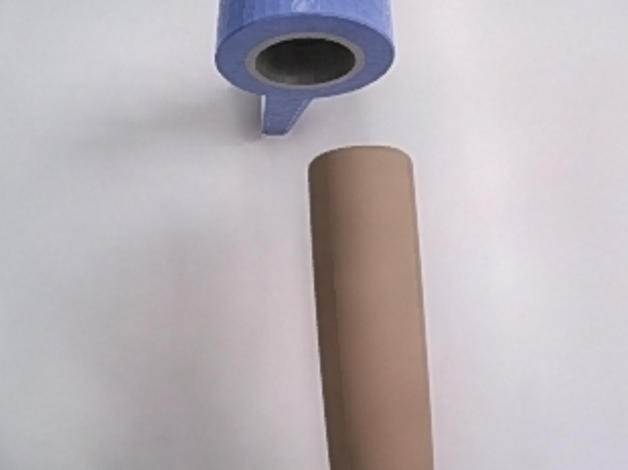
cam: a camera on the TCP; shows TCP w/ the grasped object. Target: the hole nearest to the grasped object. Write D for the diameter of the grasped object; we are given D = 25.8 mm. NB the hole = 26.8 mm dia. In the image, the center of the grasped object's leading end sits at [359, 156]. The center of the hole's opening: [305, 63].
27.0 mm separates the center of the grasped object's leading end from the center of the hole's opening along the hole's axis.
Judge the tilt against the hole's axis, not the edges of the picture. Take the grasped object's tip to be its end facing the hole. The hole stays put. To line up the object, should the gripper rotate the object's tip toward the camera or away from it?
Rotate the tip 2° away from the camera.
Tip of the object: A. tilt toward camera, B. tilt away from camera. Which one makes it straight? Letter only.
B
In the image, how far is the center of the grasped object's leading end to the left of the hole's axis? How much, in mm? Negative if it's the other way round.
-13
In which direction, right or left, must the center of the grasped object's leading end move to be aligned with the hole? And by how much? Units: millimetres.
left, 13 mm
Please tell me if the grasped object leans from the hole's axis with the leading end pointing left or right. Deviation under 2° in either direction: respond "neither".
neither
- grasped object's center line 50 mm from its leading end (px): [373, 361]
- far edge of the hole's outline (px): [308, 85]
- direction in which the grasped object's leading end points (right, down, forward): [-0.07, -0.99, 0.12]
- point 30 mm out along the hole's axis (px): [308, 172]
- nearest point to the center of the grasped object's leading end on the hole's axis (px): [308, 160]
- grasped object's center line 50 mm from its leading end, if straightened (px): [374, 362]
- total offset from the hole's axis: 13 mm
